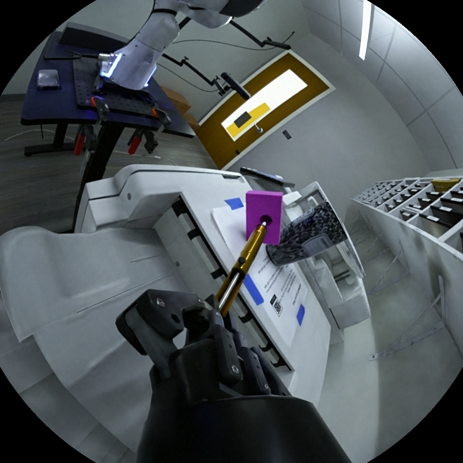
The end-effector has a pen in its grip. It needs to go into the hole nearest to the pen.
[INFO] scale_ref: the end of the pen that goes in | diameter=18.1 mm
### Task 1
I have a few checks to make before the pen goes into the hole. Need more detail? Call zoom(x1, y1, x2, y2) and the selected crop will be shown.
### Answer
zoom(220, 180, 320, 280)
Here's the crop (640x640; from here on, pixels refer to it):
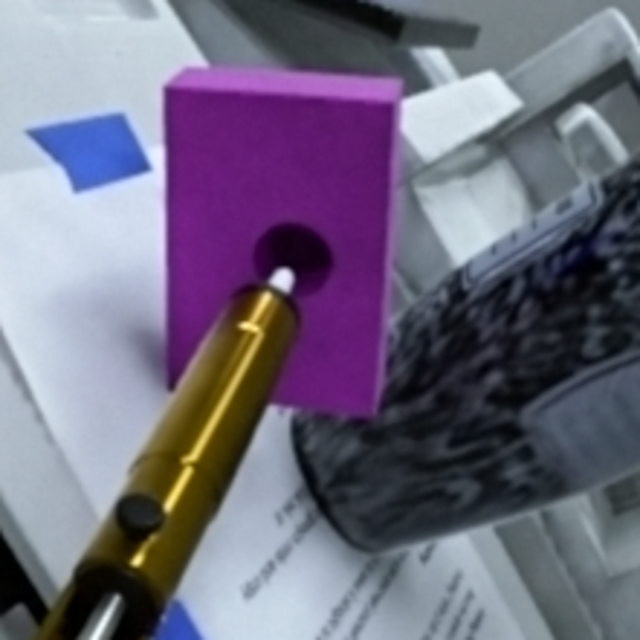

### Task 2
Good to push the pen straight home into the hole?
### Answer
Not yet. Swing the pen's rear end 6° towards the camera, pivoting on its leading end. Then push it straight in.
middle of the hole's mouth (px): (292, 261)
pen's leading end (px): (284, 277)
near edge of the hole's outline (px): (308, 227)
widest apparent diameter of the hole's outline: 81 px
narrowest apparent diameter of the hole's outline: 74 px
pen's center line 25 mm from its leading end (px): (259, 325)
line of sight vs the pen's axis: 31°
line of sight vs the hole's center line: 24°
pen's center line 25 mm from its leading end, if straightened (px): (264, 317)
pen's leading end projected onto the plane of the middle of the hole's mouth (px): (292, 261)
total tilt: 6°
